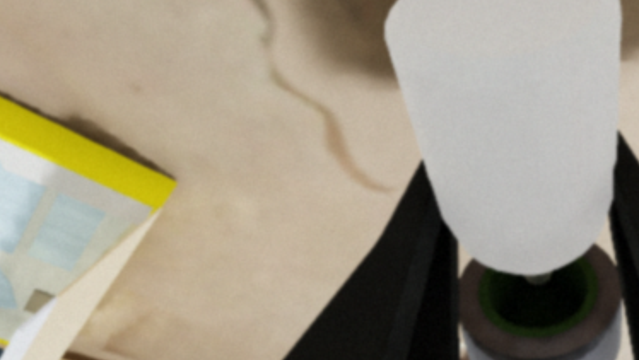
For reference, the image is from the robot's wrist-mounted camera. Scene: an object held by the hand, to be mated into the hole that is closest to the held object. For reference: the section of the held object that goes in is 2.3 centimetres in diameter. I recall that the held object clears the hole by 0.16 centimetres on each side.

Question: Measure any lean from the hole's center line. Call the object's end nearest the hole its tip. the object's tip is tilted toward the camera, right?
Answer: no
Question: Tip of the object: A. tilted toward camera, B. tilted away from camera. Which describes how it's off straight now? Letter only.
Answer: B
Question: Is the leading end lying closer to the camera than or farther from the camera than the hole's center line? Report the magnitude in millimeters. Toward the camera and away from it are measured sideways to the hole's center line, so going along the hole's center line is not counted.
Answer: Farther, 4 mm
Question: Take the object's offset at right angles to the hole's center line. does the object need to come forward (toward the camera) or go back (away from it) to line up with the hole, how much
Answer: forward, 4 mm
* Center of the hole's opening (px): (538, 286)
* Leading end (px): (538, 273)
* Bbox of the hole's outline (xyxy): [488, 250, 587, 328]
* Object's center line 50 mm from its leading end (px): (519, 137)
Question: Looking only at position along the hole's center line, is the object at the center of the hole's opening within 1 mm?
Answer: Yes
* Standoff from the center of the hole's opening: 0 mm
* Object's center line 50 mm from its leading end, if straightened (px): (519, 118)
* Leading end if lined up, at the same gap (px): (537, 285)
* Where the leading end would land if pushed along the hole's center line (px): (538, 274)
